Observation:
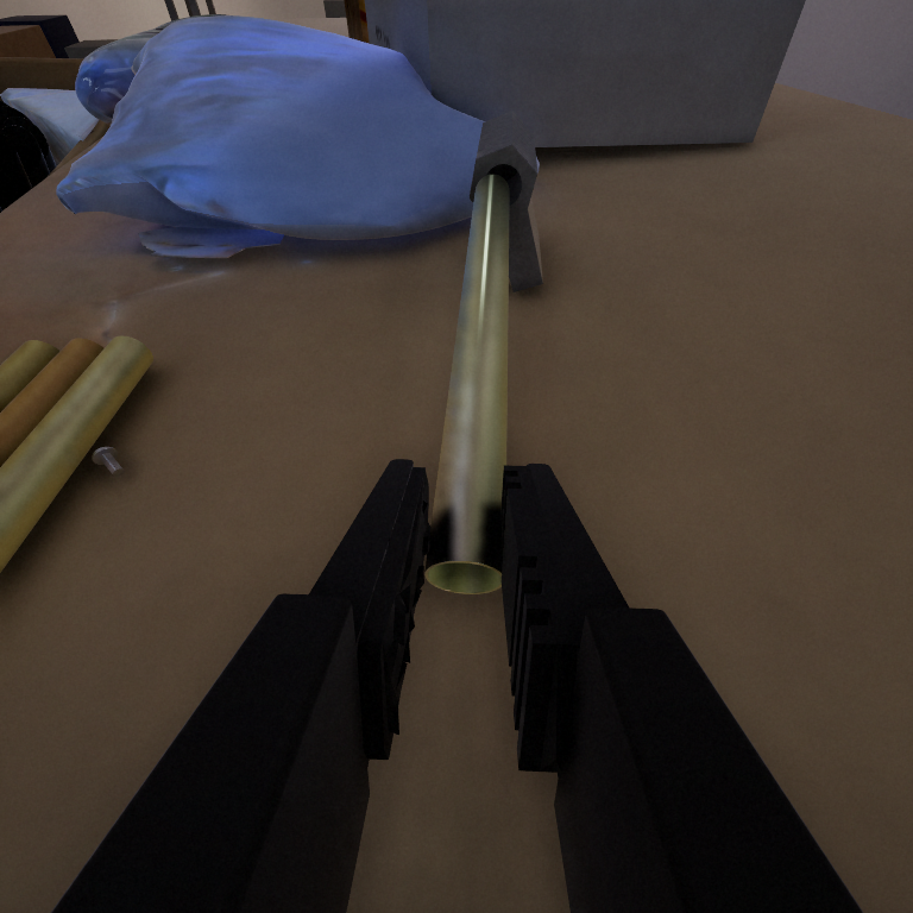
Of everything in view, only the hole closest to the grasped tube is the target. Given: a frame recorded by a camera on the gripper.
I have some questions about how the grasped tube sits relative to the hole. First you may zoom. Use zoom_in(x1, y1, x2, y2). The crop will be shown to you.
zoom_in(430, 150, 550, 270)
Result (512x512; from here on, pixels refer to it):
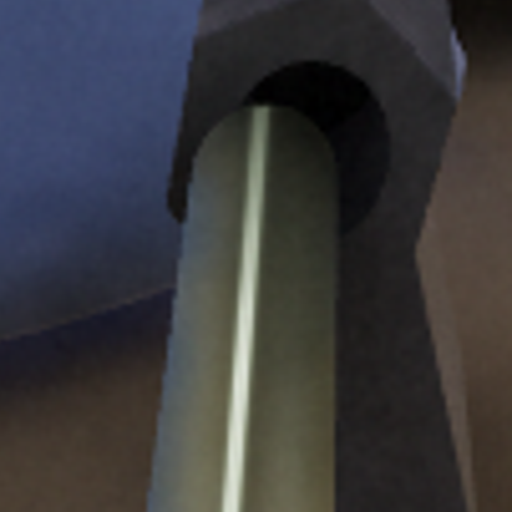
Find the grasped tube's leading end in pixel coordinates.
[263, 186]
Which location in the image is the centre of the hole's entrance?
[307, 157]
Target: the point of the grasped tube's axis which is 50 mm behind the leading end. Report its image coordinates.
[243, 474]
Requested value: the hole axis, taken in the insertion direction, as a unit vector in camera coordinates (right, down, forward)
[0.09, -0.75, 0.66]
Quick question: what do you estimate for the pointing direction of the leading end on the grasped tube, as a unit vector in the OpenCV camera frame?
[0.08, -0.78, 0.62]
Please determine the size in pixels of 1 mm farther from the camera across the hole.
13.0
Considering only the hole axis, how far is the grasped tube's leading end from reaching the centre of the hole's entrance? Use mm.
2.3 mm
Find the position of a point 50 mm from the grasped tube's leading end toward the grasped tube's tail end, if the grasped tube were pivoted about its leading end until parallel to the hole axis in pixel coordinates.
[239, 439]
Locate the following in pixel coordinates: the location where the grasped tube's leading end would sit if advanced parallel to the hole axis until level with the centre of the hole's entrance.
[264, 177]
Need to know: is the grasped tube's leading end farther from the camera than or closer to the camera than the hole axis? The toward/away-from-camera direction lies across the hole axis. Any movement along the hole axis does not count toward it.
Farther
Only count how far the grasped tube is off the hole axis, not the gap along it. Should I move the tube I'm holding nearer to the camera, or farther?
I should move it nearer.
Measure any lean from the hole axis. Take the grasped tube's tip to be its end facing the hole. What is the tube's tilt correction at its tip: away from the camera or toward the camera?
The tip needs 3° away from the camera.
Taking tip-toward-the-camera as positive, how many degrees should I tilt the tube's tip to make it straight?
-3 degrees
